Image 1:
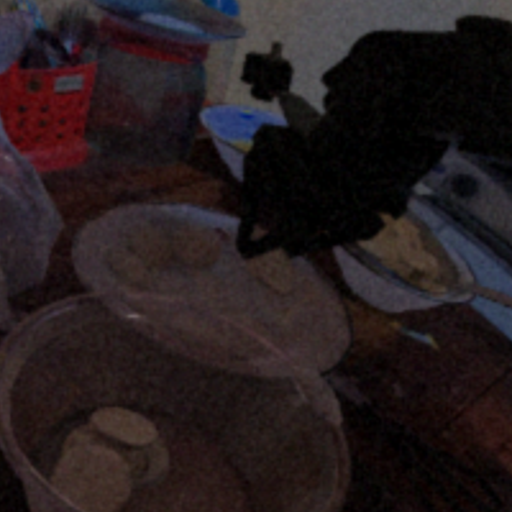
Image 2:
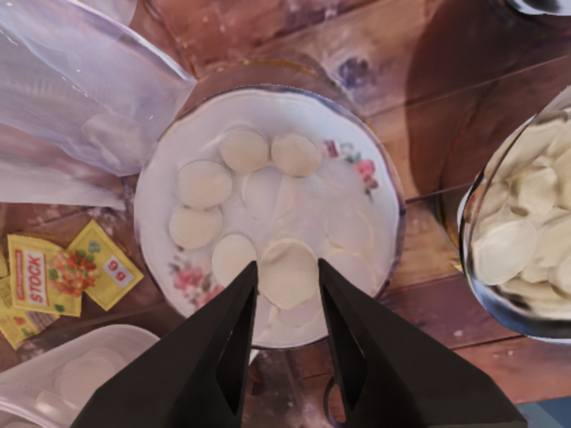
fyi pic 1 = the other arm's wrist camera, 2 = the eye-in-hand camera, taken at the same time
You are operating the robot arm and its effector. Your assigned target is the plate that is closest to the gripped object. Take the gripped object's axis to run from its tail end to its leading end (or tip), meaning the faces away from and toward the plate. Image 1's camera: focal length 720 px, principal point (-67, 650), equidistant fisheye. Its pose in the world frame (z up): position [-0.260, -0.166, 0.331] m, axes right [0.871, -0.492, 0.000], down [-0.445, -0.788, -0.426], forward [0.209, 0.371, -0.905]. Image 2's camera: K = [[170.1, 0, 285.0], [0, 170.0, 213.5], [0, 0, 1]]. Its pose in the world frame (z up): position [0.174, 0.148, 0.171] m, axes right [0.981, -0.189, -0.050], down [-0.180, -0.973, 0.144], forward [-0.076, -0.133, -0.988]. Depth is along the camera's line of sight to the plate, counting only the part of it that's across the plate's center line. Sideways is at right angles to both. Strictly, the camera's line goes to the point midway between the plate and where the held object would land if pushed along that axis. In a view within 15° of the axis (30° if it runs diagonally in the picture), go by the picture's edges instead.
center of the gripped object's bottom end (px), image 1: (265, 263)
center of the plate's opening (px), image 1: (222, 282)
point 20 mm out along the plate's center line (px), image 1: (229, 261)
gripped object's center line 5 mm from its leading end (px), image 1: (268, 259)
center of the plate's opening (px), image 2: (265, 239)
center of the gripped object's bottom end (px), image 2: (288, 274)
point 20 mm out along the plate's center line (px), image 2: (261, 247)
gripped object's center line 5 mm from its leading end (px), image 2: (287, 280)
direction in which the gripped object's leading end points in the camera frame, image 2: [0.06, -0.46, 0.89]
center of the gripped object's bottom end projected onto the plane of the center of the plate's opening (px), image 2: (289, 257)
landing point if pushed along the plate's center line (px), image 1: (254, 293)
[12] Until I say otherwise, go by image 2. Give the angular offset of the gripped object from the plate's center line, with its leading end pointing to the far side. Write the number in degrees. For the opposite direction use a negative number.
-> -19
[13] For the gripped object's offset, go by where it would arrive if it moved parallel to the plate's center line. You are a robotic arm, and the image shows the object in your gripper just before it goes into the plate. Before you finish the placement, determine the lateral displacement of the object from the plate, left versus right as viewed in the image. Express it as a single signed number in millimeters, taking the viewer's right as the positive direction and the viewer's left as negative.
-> +23 mm
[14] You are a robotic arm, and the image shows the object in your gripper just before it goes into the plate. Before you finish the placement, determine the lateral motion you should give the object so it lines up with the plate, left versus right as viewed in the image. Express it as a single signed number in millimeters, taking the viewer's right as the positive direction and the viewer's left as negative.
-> -23 mm
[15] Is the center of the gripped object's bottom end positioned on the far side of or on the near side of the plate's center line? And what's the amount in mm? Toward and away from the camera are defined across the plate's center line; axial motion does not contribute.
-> 10 mm to the far side
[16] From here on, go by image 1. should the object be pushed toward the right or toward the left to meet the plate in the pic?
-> toward the left
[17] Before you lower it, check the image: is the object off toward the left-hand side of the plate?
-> No
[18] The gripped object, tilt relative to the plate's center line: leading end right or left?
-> left
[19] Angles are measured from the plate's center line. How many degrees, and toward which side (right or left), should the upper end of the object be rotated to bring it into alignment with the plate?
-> 13° to the left
